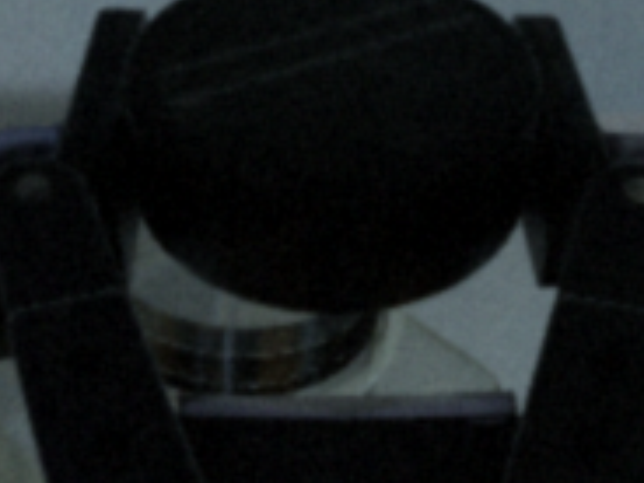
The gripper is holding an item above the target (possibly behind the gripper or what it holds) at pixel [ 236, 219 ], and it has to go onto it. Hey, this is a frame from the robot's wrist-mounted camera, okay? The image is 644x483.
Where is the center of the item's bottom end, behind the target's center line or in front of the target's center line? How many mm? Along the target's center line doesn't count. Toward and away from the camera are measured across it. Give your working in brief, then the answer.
Bottom at [329, 173], target at [236, 219]
Gap along the axis ≈ 14.5 mm
Pushed straight on, it lands at [320, 249]
Its miss has a component of 20.9 px toward the viewer
Scale that way ≈ 4.32 px/mm
Offset = 20.9 / 4.32 = 4.8 mm
So: in front, 4.8 mm
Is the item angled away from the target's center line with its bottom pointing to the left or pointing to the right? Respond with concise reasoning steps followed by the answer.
Bottom at [329, 173]
10 mm back along its center line: [331, 116]
If it were straight, that would be at [337, 114]
The difference has a component of 6.2 px to the left
At about 7.41 px/mm, that's 6.2 / 7.41 = 0.8 mm
Its rear end leans asin(0.8 / 10) = 5° that way, so its bottom points to the right
So: right
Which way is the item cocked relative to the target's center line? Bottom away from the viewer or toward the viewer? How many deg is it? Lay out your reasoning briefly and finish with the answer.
If it were straight, the item would be seen about 53° from end-on
It's seen about 50° from end-on
Its rear end leans 53 - 50 = 3° toward the viewer, so its bottom points away from the viewer
So: away, 3°
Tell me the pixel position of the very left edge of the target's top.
[78, 199]
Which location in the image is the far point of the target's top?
[250, 128]
